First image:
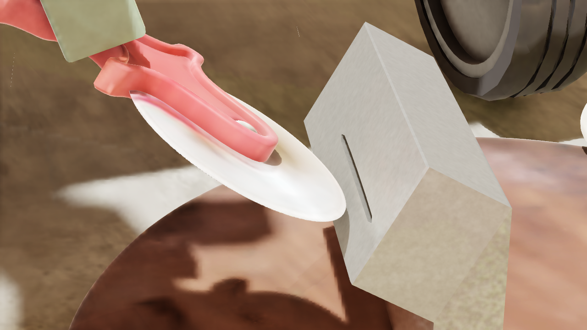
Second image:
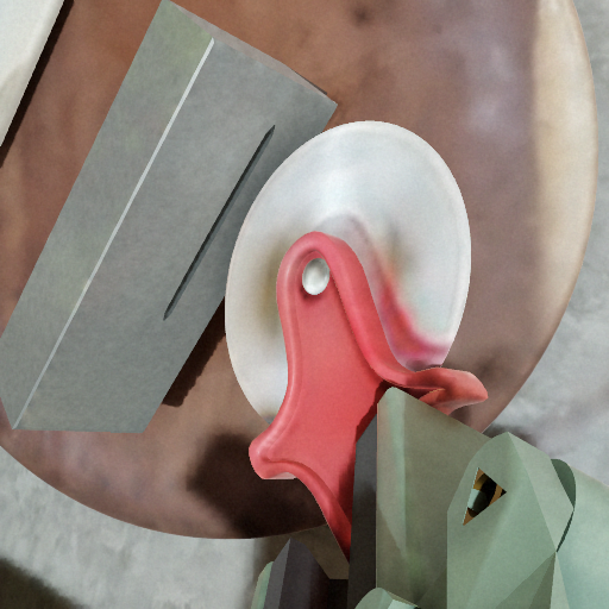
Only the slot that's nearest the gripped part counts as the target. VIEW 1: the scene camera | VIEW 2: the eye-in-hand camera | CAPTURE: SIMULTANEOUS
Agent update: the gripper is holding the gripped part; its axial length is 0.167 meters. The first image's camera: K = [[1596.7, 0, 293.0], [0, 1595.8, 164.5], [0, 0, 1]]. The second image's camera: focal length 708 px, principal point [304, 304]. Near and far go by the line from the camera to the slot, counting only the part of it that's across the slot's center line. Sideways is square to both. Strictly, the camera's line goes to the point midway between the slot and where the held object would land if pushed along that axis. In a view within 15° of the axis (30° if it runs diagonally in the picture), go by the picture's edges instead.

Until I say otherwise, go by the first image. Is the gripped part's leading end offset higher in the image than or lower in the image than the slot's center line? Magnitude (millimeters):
8 mm lower
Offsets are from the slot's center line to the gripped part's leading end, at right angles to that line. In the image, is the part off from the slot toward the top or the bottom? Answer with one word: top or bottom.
bottom
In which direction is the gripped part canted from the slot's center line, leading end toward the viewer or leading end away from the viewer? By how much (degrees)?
1 degree toward
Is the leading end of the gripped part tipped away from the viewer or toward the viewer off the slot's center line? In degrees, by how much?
1 degree toward
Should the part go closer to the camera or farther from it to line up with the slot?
Farther
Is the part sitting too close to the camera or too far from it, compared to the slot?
Too close
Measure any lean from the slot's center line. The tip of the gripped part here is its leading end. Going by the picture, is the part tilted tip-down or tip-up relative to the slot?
tip-down
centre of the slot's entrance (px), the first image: [355, 175]
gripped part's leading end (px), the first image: [344, 199]
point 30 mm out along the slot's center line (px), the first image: [267, 132]
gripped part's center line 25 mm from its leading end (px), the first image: [271, 158]
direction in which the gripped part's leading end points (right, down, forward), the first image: [0.84, 0.46, 0.28]
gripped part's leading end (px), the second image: [258, 195]
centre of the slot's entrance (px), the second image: [215, 228]
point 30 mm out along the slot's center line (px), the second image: [272, 296]
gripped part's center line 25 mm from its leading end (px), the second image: [305, 252]
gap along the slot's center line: 4 mm
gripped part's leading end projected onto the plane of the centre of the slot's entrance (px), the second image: [250, 187]
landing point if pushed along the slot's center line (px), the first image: [356, 204]
